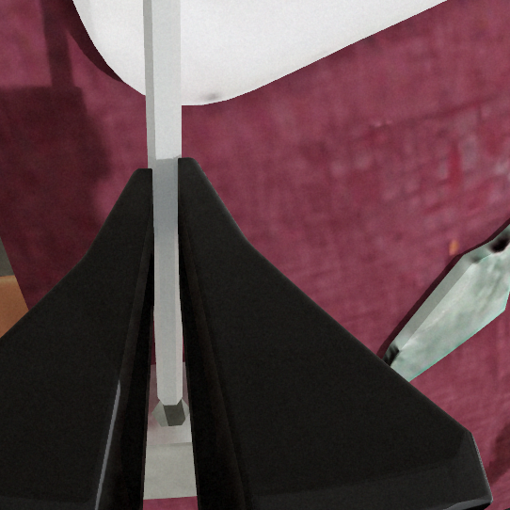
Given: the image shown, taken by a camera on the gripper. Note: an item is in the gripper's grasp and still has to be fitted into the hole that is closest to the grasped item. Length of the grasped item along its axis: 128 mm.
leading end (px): (170, 396)
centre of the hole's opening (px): (171, 411)
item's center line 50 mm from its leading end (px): (166, 253)
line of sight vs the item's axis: 36 degrees
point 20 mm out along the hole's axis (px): (160, 367)
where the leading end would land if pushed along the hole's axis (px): (173, 410)
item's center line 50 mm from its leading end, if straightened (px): (138, 257)
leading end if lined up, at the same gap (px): (168, 398)

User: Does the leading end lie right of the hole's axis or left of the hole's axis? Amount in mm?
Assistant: right, 1 mm

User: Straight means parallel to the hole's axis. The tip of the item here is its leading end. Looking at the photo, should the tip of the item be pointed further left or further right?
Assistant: It should be pointed further right.

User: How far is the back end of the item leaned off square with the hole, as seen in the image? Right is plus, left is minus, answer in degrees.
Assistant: 7°

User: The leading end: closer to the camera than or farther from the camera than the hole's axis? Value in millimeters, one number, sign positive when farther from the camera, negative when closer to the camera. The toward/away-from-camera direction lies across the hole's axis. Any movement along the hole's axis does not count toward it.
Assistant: 0
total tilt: 7 degrees
